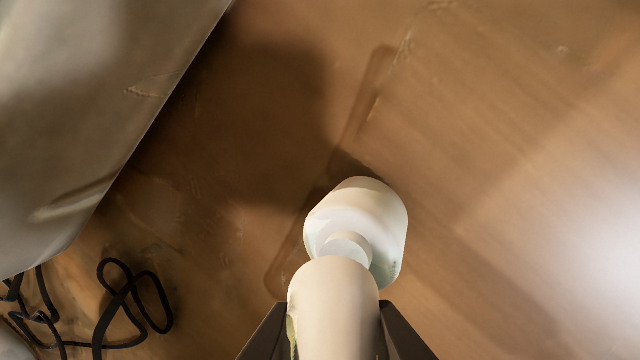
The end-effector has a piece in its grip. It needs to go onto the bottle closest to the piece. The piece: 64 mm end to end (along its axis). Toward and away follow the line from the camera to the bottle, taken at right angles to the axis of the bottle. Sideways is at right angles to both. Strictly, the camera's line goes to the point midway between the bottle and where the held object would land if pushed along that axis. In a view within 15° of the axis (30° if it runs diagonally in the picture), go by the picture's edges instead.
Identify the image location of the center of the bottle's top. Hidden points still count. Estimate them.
(342, 262)

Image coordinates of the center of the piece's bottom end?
(333, 292)

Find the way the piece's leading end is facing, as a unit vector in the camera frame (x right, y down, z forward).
[0.03, -0.34, 0.94]

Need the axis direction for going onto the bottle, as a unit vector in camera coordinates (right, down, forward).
[0.26, -0.20, 0.94]

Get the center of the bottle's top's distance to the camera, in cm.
12.8 cm

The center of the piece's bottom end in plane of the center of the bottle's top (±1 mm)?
No

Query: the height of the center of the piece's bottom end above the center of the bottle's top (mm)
14.4 mm

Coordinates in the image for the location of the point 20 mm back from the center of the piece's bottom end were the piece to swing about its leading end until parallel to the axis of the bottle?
(312, 333)

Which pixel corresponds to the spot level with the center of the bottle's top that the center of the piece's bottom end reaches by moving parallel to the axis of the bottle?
(343, 271)

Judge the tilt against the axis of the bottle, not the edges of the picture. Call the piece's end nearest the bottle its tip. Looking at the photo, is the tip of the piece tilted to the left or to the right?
To the left.

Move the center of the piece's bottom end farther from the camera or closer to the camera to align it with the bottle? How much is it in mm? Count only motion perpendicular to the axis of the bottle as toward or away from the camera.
Closer, 2.2 mm

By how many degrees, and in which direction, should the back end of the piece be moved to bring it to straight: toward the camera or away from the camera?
2°, toward the camera

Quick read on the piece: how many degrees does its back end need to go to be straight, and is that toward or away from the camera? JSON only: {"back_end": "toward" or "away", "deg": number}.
{"back_end": "toward", "deg": 2}

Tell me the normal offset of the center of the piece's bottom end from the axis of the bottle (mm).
2.7 mm
